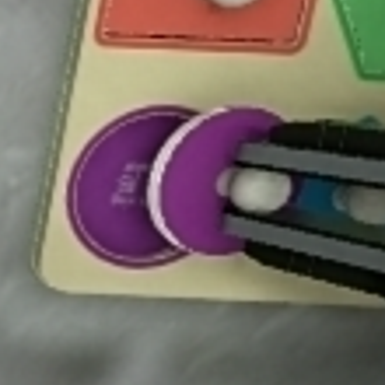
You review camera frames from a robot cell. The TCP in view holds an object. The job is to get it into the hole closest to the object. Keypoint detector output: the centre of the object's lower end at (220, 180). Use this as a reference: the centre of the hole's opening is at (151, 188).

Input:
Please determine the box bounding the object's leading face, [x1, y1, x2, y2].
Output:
[147, 106, 293, 252]

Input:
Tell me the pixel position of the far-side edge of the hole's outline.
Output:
(222, 205)

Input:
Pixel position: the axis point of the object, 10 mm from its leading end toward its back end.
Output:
(256, 188)

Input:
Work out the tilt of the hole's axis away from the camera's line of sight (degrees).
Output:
41.0°

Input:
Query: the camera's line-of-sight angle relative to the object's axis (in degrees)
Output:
47.3°

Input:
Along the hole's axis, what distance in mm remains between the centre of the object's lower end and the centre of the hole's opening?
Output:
10.1 mm

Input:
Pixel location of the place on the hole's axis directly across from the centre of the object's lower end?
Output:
(181, 195)

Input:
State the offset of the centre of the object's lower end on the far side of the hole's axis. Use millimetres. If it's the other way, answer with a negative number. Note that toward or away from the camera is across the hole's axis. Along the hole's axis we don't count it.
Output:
8.8

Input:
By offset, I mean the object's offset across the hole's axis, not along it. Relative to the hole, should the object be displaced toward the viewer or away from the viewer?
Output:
Toward the viewer

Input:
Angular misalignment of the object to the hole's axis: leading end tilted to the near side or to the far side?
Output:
Near side
